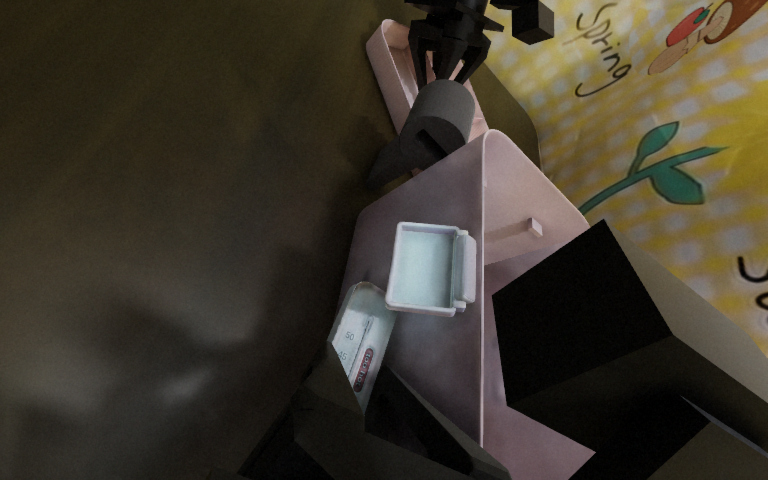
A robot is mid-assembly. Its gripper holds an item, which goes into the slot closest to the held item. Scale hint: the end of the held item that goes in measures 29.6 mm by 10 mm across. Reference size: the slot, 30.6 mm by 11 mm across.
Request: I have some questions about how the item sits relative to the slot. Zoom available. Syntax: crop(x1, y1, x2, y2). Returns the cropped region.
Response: crop(270, 0, 600, 330)
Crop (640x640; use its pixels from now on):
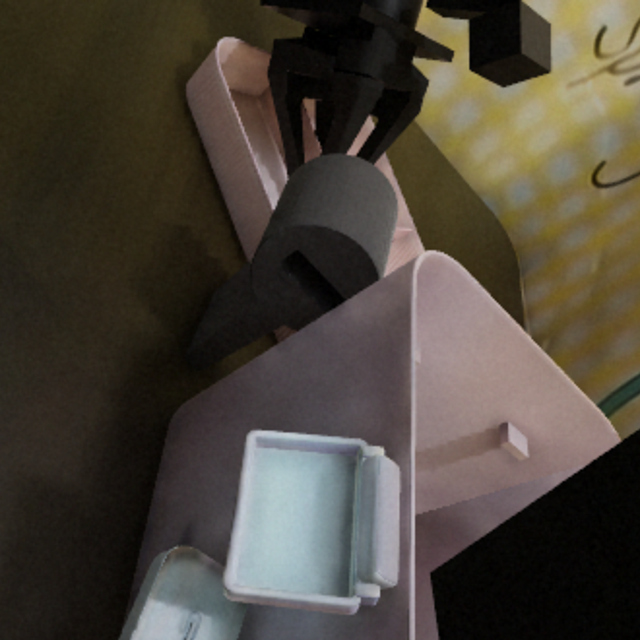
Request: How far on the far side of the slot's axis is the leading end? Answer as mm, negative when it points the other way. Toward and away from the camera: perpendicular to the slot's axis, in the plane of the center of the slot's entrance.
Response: 5
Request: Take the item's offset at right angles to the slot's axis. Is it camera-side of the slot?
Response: No.
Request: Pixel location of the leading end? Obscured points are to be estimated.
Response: [207, 563]
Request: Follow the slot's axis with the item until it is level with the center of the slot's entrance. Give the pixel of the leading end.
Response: [302, 291]
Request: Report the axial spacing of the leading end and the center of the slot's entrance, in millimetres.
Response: 129 mm
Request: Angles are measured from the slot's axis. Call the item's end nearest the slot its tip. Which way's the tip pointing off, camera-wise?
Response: Toward the camera.
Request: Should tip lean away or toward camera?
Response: away
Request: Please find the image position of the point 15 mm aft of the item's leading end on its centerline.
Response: [189, 610]
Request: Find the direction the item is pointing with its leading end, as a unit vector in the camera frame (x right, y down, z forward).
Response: [0.31, -0.78, 0.54]
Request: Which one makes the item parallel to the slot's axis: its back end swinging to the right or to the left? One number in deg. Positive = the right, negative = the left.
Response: 1
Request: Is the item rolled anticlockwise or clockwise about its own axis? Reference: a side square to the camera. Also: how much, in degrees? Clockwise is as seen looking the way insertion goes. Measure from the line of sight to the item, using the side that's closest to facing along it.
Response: clockwise, 26°
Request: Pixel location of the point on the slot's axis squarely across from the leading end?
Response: [220, 559]
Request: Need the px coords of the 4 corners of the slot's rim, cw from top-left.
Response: [277, 263], [297, 248], [349, 303], [328, 316]
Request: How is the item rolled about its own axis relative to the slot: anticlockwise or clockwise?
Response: anticlockwise
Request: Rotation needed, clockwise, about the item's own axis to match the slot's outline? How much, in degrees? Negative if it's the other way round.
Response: 5
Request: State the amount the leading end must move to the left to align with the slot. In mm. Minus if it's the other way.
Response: -3
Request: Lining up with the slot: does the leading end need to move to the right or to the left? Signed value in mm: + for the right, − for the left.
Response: 3
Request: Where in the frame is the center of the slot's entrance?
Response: [313, 283]
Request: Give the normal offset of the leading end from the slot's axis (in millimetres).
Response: 6 mm
